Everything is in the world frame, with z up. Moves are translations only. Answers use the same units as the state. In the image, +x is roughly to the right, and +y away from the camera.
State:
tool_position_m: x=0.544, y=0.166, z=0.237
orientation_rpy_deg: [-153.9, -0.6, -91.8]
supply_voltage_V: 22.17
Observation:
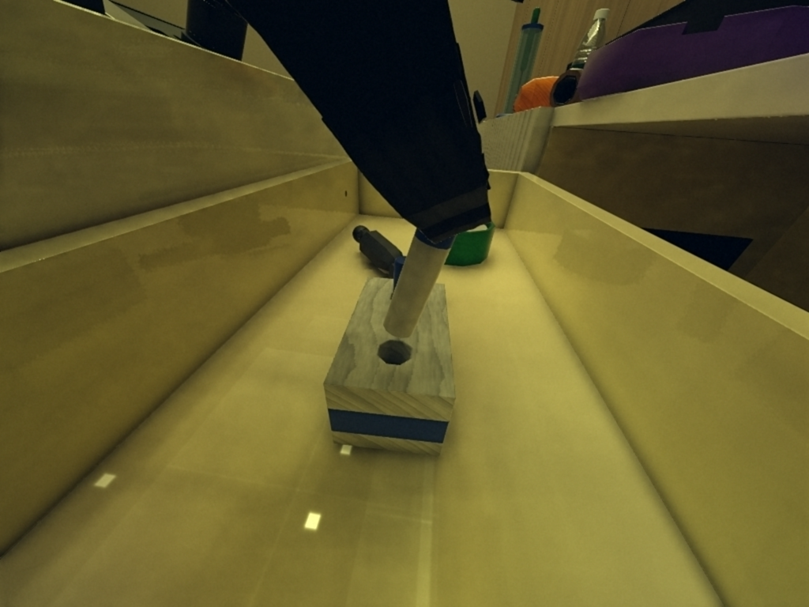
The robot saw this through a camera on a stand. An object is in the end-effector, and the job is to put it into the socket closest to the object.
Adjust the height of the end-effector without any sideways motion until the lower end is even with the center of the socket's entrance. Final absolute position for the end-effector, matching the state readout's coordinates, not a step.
x=0.544, y=0.166, z=0.225
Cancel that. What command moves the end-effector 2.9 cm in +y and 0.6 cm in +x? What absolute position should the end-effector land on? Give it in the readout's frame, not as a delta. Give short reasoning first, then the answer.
Now at x=0.544, y=0.166, z=0.237
Move by x=0.006, y=0.029, z=0.000
x: 0.544 + 0.006 = 0.550
y: 0.166 + 0.029 = 0.195
z: 0.237 + 0.000 = 0.237
Final answer: x=0.550, y=0.195, z=0.237
